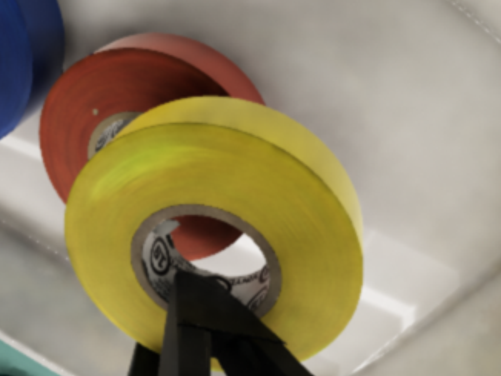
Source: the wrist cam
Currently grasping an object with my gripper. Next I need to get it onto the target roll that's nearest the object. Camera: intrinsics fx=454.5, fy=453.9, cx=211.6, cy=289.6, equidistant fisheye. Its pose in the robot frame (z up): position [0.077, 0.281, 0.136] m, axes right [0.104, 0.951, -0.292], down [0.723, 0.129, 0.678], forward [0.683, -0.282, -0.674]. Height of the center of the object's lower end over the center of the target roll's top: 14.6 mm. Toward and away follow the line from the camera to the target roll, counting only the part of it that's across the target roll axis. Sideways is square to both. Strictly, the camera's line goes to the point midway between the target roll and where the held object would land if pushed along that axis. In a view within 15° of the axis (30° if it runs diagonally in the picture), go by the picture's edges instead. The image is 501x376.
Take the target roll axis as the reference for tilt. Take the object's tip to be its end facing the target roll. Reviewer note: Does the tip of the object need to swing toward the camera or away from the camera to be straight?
The tip needs to swing 4° toward the camera.

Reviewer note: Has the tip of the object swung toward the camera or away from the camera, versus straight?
The tip has swung 4° away from the camera.

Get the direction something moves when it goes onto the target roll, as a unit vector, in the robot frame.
[0.00, 0.00, -1.00]

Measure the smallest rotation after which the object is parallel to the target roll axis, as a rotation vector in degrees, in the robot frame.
[3, 3, 0]

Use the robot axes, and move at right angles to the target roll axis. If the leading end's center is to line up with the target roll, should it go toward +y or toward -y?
-y

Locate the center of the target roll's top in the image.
(140, 167)

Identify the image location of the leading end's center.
(221, 230)

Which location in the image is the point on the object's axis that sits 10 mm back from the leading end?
(212, 252)

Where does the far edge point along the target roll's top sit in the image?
(102, 241)

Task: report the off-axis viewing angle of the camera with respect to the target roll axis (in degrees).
39°

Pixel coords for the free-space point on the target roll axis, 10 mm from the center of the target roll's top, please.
(126, 184)

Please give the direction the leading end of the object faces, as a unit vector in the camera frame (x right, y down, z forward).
[0.25, -0.65, 0.72]

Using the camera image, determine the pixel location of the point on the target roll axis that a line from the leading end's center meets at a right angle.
(119, 193)

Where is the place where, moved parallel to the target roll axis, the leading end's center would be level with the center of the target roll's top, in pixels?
(235, 201)
